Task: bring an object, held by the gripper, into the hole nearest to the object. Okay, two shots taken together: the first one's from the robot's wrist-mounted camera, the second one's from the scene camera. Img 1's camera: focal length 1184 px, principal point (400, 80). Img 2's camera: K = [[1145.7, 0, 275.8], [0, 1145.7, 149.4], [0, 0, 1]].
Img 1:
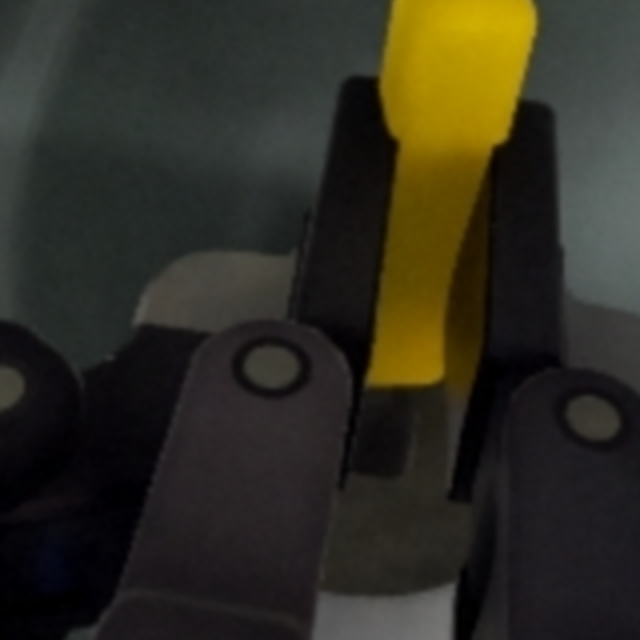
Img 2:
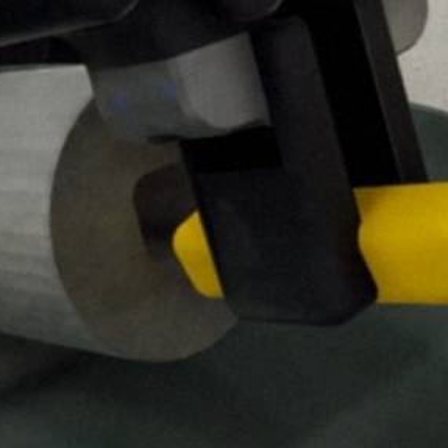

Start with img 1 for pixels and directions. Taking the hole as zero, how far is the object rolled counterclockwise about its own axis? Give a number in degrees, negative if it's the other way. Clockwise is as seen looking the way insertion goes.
+14
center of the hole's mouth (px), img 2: (174, 210)

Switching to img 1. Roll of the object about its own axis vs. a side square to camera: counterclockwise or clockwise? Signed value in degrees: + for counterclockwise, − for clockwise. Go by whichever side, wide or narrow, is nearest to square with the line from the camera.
+18
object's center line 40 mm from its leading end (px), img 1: (448, 85)
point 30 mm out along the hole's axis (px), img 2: (319, 218)
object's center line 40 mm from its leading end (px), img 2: (415, 243)
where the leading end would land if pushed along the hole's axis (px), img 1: (381, 400)

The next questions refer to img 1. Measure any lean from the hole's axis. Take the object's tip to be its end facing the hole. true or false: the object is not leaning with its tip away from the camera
false

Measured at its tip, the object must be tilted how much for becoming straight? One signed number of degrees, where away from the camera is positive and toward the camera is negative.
-4°
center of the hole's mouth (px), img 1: (357, 425)
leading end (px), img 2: (203, 247)
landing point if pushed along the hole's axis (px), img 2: (169, 244)
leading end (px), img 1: (390, 355)
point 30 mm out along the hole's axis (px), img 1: (395, 227)

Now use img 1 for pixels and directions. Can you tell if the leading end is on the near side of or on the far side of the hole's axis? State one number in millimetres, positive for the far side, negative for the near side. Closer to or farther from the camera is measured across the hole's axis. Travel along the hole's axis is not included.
+4.7

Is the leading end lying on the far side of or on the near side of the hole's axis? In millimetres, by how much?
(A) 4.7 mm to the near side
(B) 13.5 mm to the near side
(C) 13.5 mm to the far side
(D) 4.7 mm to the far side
D

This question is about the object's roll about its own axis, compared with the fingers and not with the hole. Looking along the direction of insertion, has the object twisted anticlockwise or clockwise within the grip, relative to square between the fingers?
anticlockwise

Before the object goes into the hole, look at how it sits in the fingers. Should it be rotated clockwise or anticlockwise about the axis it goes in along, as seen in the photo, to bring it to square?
It should be rotated clockwise.

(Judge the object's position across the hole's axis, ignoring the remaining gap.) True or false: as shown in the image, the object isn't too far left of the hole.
True
